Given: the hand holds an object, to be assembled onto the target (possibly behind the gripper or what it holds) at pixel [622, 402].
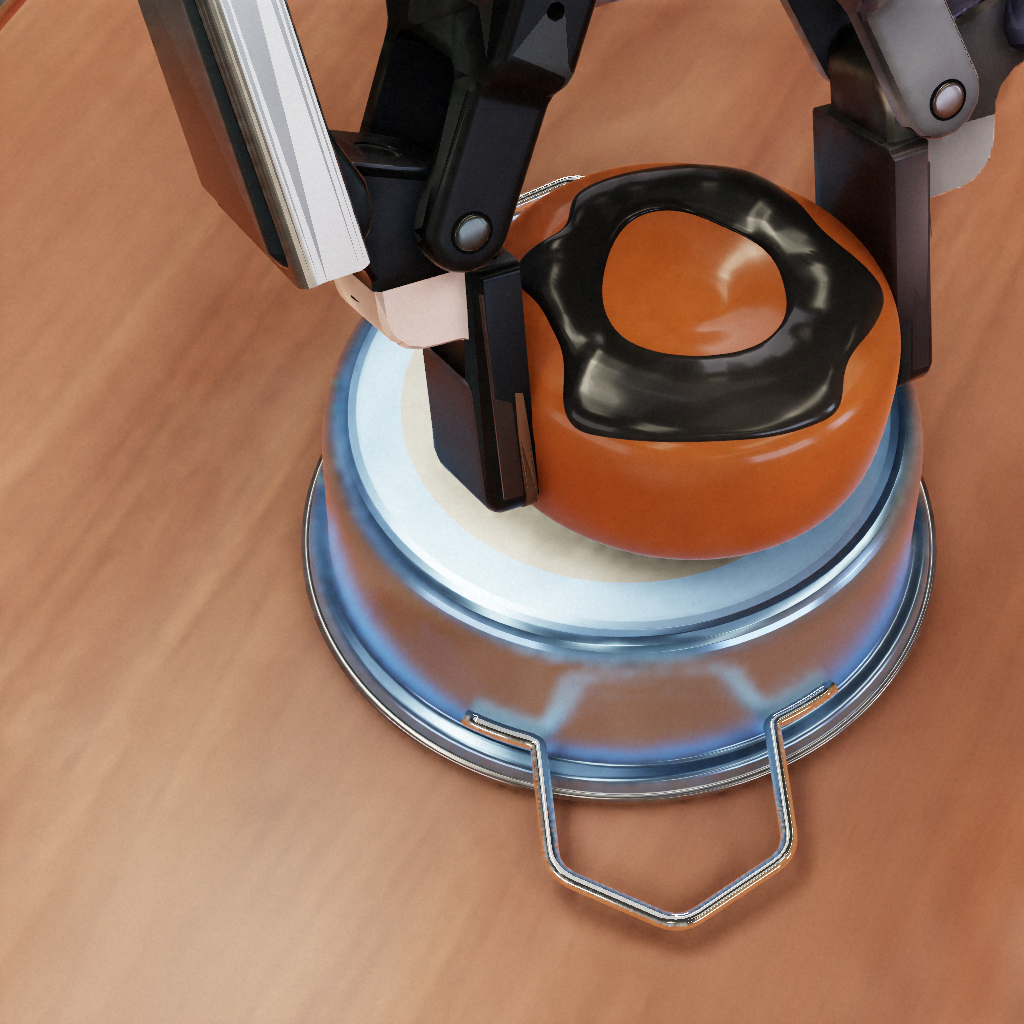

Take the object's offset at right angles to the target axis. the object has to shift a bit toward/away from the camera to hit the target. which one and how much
away, 6.5 mm
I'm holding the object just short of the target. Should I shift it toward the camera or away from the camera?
I should shift it away from the camera.
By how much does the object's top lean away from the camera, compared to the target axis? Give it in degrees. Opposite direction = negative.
3.7
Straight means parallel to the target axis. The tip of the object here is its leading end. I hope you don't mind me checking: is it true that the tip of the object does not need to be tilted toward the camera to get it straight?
Yes
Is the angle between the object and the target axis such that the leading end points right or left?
left
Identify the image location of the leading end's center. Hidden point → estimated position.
(672, 410)
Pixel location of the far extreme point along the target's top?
(633, 192)
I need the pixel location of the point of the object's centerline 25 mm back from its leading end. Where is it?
(693, 286)
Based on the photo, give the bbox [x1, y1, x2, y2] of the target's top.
[336, 196, 912, 639]
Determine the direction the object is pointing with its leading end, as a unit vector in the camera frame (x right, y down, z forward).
[-0.07, 0.65, 0.76]
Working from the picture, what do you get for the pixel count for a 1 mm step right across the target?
6.8
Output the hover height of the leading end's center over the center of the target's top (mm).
6.5 mm
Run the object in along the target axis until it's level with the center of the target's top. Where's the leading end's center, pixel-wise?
(670, 439)
